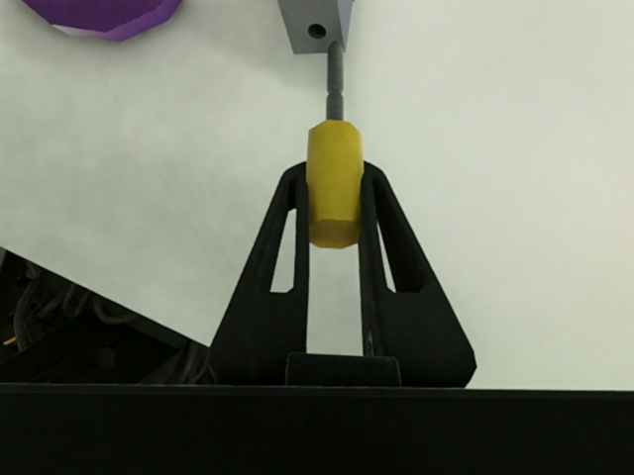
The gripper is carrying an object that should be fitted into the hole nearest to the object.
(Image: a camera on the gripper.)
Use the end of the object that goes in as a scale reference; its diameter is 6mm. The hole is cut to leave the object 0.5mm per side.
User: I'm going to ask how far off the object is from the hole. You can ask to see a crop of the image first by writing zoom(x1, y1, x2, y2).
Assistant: zoom(290, 20, 400, 130)
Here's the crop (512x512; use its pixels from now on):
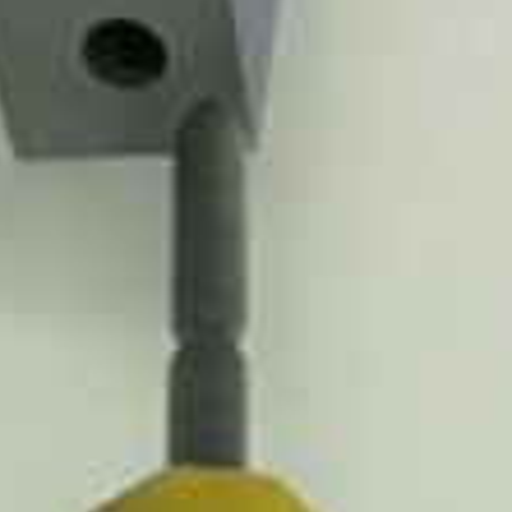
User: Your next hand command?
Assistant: Swing the object's back end 5 degrees left and 11 degrees away from the camera, pivoting on its leading end. Move the object 7.7 mm left and 1.6 mm toward the camera. Then slide it straight in.
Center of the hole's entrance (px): (124, 54)
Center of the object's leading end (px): (210, 114)
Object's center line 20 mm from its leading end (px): (208, 283)
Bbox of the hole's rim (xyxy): [82, 18, 166, 89]
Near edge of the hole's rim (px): (129, 19)
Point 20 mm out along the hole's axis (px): (89, 253)
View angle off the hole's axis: 44 degrees
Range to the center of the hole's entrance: 16.8 cm
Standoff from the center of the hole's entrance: 2.9 mm
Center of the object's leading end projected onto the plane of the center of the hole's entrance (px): (214, 87)
